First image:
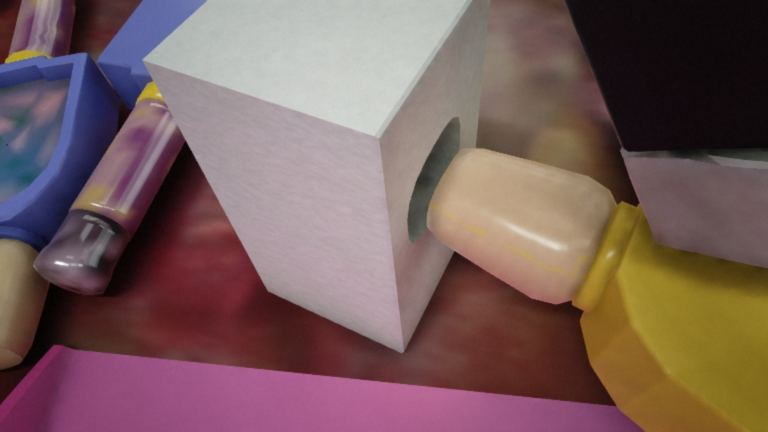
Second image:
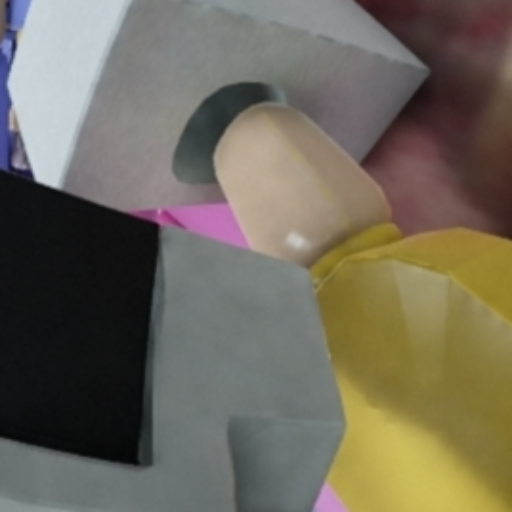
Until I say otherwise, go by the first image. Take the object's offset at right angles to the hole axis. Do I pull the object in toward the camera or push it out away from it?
Pull it in toward the camera, 5 mm.

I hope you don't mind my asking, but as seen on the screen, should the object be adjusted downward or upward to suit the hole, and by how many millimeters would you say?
Upward, 1 mm

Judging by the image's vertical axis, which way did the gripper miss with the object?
Down

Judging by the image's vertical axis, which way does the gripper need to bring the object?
Up

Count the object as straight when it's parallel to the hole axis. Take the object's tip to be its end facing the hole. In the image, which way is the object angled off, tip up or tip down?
Tip up
